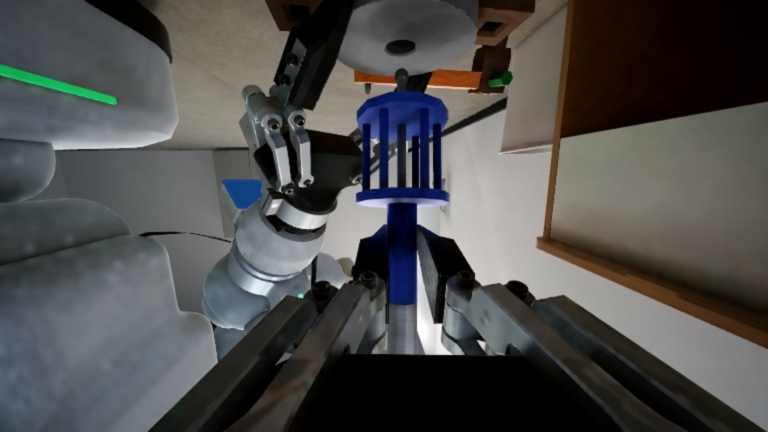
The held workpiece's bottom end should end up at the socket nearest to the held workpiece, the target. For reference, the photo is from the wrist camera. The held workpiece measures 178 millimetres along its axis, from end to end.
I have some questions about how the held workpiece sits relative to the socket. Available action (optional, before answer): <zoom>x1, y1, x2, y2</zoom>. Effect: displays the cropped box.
<zoom>320, 30, 440, 150</zoom>
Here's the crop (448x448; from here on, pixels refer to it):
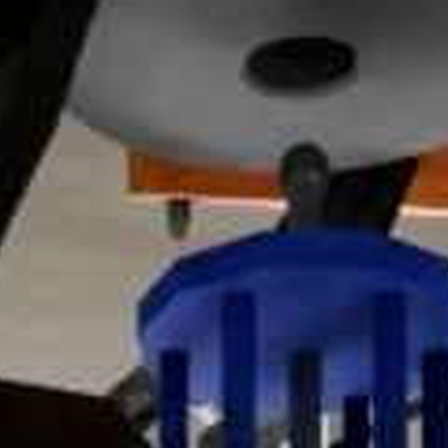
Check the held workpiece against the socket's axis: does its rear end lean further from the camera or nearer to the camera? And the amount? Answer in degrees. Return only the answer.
nearer, 14°
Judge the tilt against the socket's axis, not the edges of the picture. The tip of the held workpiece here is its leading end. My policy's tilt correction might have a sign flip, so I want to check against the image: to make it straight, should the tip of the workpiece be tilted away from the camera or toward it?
The tip should be tilted toward the camera.
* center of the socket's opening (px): [301, 69]
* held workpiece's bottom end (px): [304, 147]
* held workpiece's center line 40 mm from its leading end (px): [305, 408]
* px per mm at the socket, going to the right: 6.7
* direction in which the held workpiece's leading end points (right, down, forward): [0.00, -1.00, 0.05]
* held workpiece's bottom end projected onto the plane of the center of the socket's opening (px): [304, 63]
